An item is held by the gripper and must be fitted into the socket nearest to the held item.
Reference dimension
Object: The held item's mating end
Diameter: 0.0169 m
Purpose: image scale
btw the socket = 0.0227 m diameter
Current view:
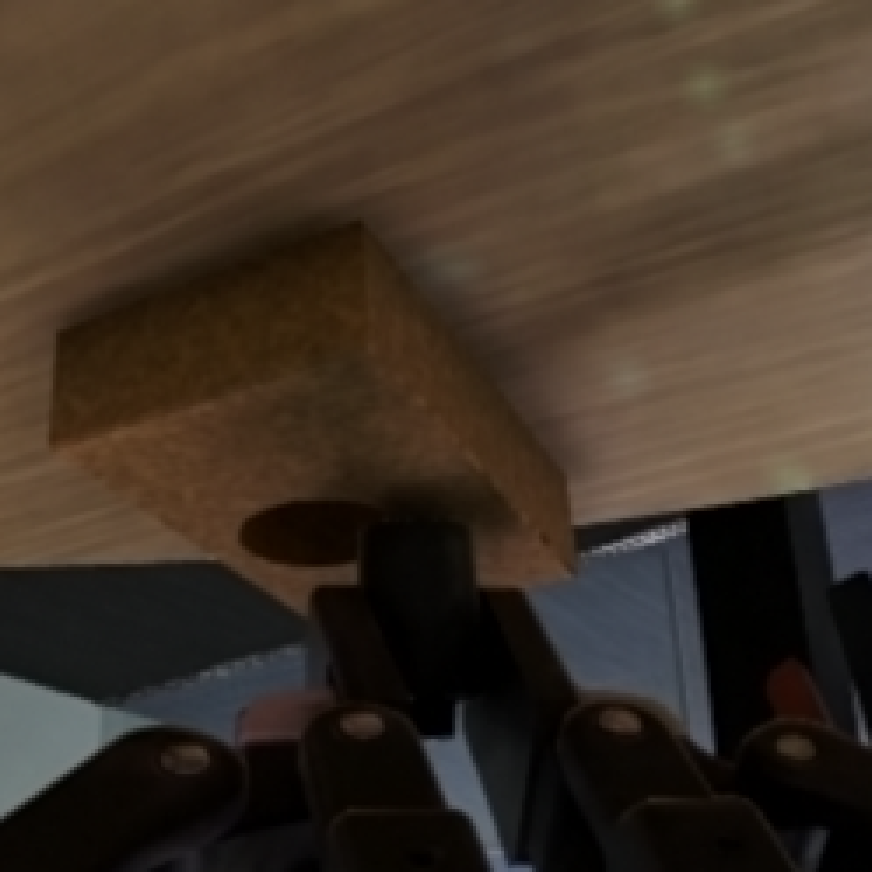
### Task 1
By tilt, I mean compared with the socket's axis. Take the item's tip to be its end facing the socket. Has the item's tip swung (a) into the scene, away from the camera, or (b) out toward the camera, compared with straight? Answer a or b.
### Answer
b
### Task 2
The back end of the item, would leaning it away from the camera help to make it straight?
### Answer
No
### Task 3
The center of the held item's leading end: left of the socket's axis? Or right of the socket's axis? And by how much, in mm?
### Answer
Right, 14 mm
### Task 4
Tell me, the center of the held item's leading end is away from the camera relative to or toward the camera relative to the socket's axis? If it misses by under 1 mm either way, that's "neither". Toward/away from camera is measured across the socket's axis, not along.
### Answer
Toward
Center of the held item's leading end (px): (415, 529)
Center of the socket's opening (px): (317, 535)
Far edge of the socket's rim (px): (321, 567)
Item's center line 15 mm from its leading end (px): (417, 639)
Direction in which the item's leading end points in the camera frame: [0.01, -0.99, 0.17]
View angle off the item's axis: 79 deg
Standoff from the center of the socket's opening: 3 mm
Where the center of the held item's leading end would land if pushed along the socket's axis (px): (413, 508)
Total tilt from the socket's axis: 15 deg
